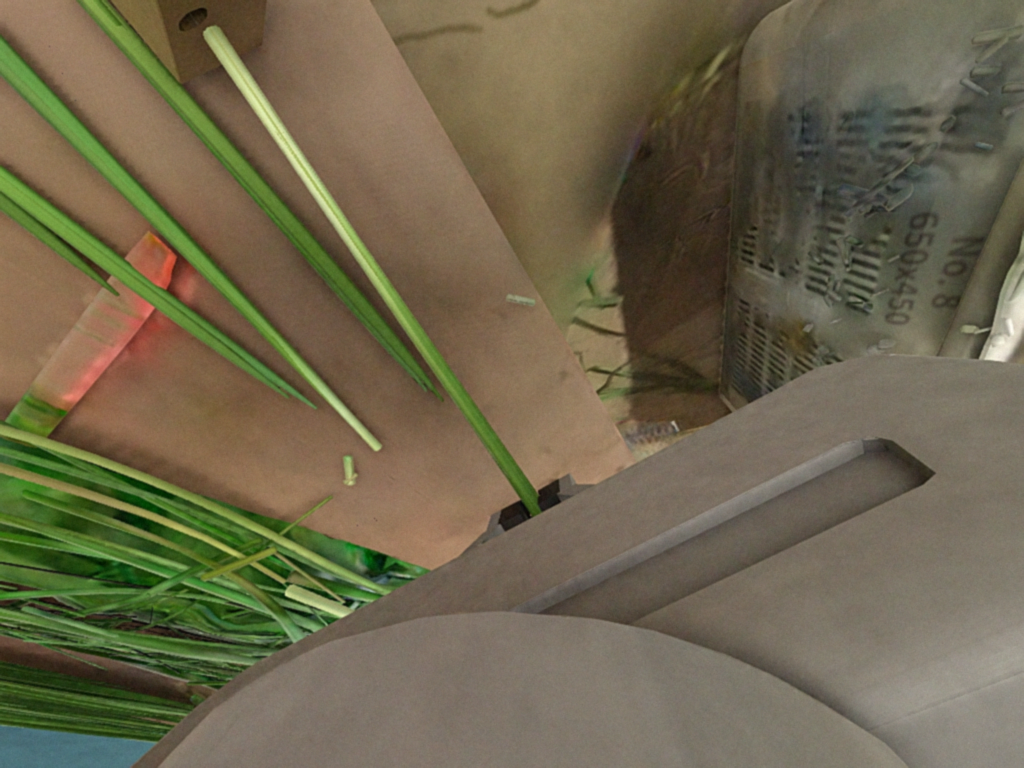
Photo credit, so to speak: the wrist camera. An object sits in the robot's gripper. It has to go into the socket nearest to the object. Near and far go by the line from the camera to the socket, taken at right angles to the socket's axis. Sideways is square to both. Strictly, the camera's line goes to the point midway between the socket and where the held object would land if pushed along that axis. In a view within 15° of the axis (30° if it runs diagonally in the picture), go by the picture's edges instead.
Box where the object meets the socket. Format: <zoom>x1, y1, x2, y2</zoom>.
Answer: <zoom>140, 0, 310, 170</zoom>
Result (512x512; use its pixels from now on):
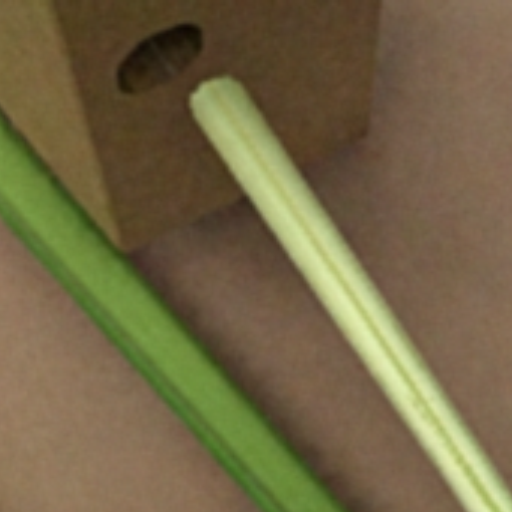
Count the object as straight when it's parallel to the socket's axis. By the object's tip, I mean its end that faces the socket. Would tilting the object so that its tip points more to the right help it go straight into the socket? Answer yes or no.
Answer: no
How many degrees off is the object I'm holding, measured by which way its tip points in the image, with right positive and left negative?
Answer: 4°
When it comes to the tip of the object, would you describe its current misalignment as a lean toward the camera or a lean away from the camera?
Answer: Away
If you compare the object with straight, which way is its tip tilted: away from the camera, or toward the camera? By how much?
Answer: Away from the camera, 14 degrees
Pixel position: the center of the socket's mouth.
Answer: (160, 59)
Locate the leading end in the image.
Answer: (207, 86)
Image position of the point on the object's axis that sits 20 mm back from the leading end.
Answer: (373, 331)
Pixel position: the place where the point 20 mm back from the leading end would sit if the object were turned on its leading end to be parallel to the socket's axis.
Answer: (399, 341)
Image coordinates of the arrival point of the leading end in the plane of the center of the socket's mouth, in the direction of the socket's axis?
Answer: (177, 46)
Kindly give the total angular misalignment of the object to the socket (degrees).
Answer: 14
